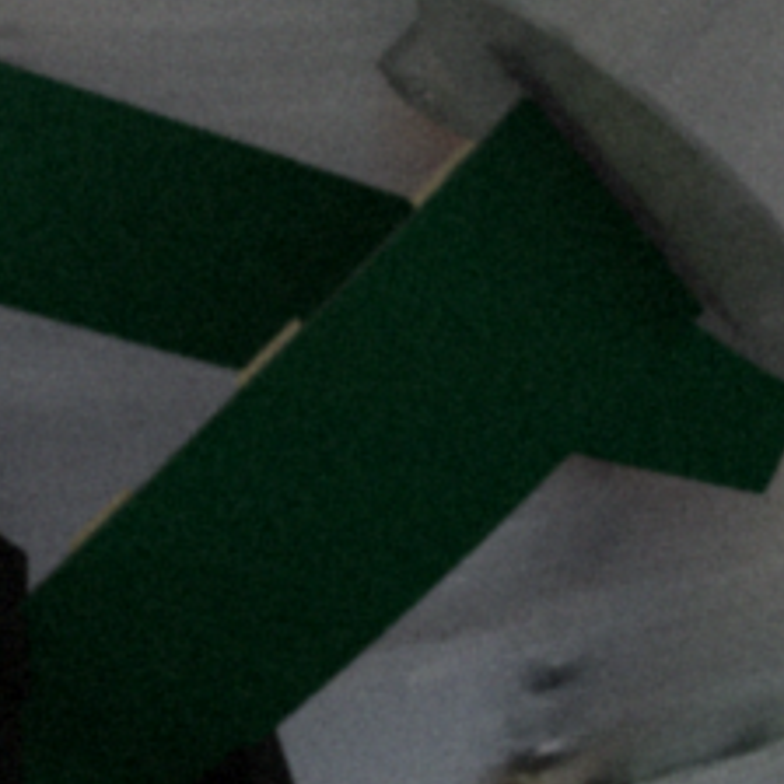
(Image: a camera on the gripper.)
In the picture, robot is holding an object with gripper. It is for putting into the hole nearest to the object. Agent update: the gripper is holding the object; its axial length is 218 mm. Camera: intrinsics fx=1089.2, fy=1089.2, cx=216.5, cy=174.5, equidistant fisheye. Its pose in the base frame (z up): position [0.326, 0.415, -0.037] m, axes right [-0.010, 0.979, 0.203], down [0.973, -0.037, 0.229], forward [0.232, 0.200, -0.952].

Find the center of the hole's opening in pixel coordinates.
[627, 199]

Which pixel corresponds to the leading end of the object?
[618, 204]

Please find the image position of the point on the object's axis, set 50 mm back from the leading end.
[241, 585]

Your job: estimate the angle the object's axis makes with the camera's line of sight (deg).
79°

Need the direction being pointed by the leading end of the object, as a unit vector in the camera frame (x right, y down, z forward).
[0.69, -0.72, -0.04]

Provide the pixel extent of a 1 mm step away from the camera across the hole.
2.3

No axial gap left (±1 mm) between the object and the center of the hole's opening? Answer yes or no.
Yes

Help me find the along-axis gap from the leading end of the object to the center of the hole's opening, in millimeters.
0.4 mm

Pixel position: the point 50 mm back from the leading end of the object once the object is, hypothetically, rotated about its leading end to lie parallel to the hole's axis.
[242, 590]

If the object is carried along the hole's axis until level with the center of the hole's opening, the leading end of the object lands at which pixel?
[621, 201]

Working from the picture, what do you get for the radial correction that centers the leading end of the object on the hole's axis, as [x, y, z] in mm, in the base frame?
[-0.8, -0.8, 2.0]

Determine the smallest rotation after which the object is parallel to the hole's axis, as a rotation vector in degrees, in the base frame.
[-1, -1, 0]

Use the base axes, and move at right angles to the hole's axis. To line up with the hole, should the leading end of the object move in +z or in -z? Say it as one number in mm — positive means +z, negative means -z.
2.0

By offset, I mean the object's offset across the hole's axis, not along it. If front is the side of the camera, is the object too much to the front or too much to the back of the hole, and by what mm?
Too much to the back, 2.3 mm.

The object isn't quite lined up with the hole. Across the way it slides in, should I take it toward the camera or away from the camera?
toward

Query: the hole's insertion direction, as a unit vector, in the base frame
[-0.72, 0.70, 0.00]

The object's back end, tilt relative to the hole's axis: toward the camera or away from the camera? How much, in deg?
Away, 1°
